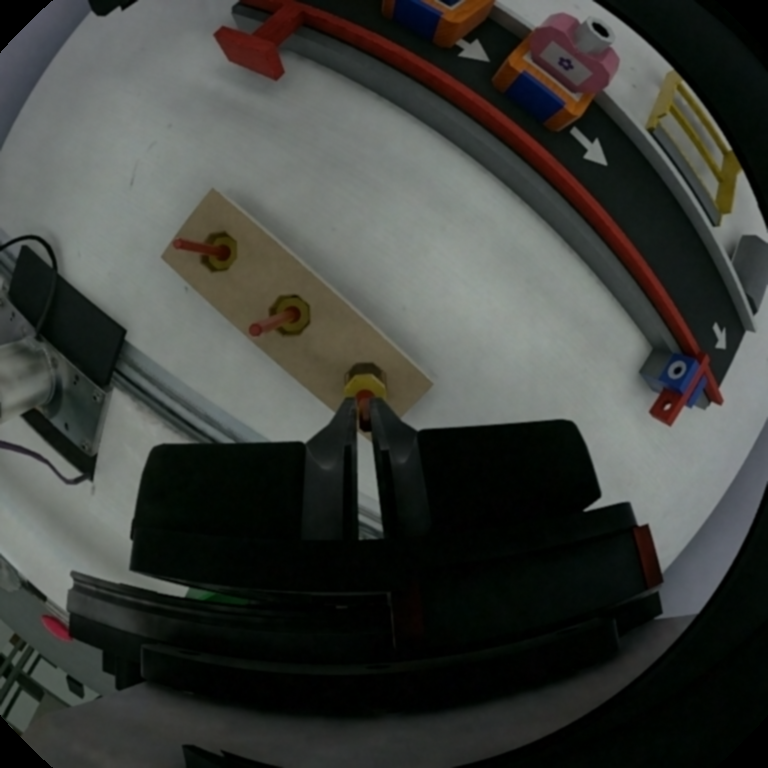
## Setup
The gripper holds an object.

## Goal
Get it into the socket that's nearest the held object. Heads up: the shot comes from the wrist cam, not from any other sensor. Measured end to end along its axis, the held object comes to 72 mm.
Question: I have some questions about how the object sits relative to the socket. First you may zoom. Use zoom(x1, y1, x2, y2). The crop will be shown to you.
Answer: zoom(300, 360, 400, 460)
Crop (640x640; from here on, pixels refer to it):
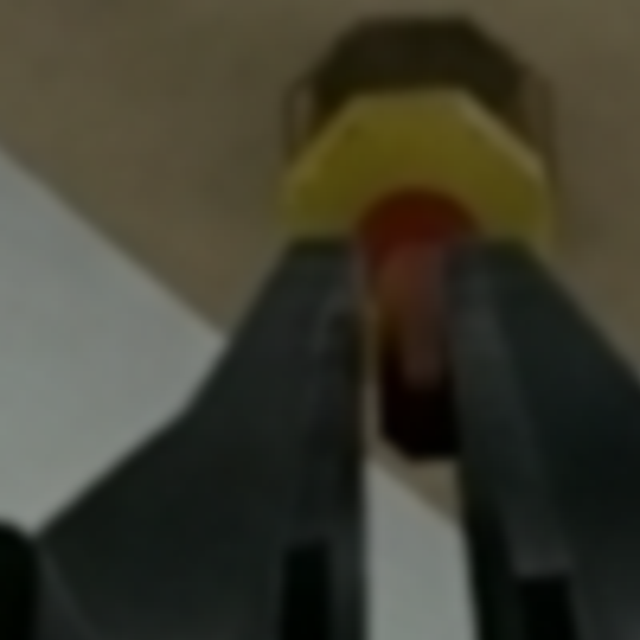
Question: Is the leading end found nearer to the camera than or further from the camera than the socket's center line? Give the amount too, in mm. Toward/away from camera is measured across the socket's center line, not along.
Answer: Nearer, 1 mm
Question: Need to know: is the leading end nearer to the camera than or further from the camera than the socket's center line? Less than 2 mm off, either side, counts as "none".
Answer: none
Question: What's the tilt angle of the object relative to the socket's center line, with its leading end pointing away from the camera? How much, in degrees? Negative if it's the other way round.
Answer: +3.8
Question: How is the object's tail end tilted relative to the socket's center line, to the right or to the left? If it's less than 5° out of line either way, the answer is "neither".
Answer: neither
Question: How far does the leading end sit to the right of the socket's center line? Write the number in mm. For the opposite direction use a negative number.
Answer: -1
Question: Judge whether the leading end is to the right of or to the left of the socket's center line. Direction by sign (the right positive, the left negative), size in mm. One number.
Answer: -1
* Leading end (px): (413, 172)
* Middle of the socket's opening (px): (420, 143)
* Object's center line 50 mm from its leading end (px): (421, 326)
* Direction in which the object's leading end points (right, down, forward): [-0.07, -0.21, 0.98]
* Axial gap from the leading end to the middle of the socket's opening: 12 mm
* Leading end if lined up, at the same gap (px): (422, 179)
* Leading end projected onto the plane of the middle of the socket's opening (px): (411, 136)
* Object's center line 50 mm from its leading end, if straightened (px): (424, 371)
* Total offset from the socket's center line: 1 mm
